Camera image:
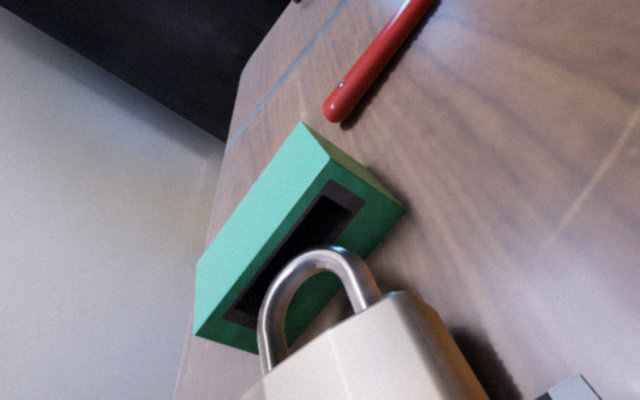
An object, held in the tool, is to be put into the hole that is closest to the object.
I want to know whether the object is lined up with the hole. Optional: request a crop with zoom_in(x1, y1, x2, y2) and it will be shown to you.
zoom_in(140, 50, 490, 400)
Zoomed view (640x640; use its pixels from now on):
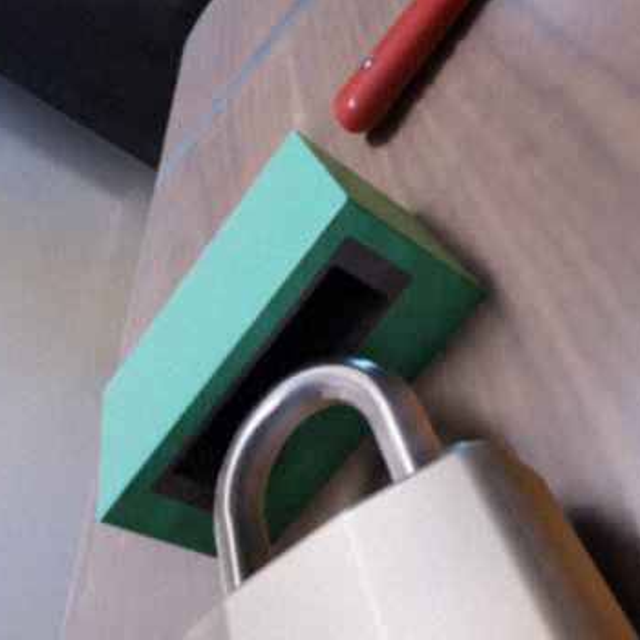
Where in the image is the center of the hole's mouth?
(278, 386)
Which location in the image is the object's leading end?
(287, 382)
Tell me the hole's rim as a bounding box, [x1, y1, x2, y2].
[170, 263, 389, 493]
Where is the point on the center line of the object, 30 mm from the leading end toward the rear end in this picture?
(339, 556)
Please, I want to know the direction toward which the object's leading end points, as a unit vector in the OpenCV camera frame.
[-0.26, -0.61, 0.75]
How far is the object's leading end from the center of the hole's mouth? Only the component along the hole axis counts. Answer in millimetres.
2.2 mm
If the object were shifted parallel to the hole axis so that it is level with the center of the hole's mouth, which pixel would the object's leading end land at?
(284, 374)
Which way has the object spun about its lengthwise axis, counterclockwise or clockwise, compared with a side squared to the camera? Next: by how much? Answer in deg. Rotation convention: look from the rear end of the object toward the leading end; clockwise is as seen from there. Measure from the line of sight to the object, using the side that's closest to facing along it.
Counterclockwise, 30.5°
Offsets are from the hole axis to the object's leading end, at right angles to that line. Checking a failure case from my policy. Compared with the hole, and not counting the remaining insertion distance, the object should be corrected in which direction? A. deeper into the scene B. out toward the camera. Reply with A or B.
A
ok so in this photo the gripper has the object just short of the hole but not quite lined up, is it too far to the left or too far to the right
too far to the right
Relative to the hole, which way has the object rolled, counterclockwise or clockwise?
Clockwise
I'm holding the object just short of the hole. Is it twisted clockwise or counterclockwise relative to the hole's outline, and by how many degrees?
Clockwise, 9.1 degrees.
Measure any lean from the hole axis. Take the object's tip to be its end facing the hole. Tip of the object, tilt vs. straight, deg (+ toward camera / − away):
10.7°
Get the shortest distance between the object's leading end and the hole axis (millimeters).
2.6 mm
